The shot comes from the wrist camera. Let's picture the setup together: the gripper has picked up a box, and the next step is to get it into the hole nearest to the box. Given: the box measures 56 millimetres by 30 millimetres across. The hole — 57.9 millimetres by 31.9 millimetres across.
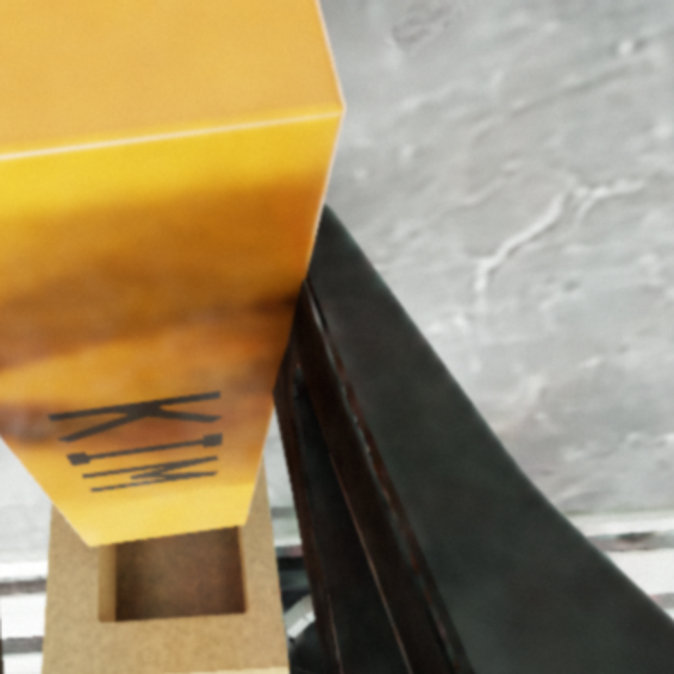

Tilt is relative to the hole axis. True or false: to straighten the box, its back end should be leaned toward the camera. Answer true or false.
false
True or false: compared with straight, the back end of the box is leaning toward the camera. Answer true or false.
true
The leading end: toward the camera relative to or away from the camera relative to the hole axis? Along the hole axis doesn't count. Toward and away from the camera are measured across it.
Away
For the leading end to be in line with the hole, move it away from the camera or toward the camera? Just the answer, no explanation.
Toward
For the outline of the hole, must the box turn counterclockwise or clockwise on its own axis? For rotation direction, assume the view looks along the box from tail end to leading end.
Clockwise
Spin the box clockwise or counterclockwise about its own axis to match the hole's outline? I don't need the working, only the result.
Clockwise
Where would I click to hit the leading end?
(149, 393)
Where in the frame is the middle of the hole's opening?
(168, 495)
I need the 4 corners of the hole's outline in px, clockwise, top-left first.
(101, 397), (227, 388), (249, 613), (97, 623)
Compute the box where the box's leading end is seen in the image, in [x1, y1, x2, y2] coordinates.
[61, 258, 248, 547]
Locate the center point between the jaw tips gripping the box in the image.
(114, 276)
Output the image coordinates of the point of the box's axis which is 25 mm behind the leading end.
(139, 345)
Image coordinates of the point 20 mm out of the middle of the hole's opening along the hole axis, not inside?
(161, 449)
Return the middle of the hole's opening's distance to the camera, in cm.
19.8 cm
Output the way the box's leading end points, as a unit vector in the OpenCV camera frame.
[0.03, 0.38, 0.92]
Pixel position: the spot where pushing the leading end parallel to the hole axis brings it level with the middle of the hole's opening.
(165, 489)
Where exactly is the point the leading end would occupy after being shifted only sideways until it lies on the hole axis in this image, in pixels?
(152, 399)
